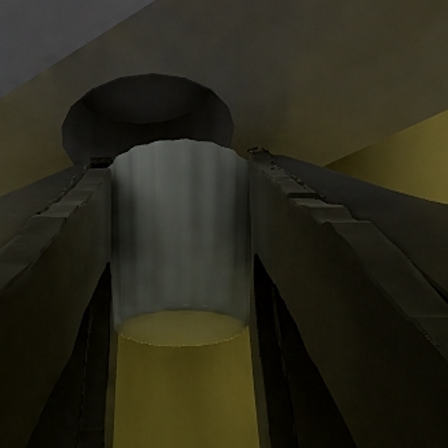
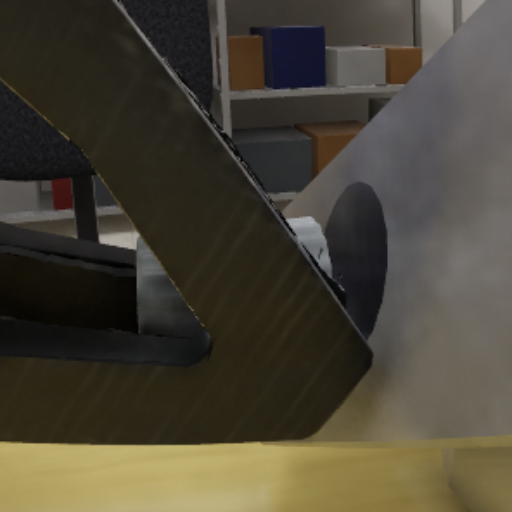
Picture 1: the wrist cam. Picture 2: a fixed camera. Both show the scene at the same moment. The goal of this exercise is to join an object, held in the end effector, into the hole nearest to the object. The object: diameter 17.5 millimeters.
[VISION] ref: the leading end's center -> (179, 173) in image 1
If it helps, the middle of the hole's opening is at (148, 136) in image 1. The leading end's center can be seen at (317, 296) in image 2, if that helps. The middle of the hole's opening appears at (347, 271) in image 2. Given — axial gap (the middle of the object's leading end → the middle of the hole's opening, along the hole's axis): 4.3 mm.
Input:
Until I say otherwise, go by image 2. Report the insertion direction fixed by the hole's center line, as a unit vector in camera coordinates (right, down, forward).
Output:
[0.98, 0.11, 0.14]
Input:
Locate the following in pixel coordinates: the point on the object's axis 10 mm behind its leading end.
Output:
(225, 301)
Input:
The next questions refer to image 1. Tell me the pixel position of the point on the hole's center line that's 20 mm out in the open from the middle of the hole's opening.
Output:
(157, 280)
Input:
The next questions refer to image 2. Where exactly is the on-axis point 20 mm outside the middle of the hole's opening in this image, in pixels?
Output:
(174, 253)
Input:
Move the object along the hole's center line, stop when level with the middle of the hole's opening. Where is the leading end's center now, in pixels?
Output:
(353, 300)
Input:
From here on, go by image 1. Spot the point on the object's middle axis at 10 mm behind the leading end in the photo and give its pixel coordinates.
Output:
(180, 251)
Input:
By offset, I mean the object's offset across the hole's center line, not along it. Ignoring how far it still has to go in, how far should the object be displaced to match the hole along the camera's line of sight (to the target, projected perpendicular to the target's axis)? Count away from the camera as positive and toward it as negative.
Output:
-2.2 mm
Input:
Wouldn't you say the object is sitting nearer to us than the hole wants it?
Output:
No
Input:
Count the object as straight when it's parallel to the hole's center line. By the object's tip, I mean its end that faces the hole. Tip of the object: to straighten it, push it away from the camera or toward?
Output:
Away
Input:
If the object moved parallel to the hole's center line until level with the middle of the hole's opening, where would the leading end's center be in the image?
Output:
(176, 146)
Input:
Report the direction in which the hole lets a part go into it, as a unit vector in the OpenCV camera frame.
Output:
[-0.07, -0.82, 0.57]
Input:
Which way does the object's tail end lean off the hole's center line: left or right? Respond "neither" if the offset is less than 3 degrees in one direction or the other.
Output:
left
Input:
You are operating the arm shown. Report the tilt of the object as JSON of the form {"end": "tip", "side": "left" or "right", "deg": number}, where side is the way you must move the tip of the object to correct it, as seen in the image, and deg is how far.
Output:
{"end": "tip", "side": "left", "deg": 3.8}
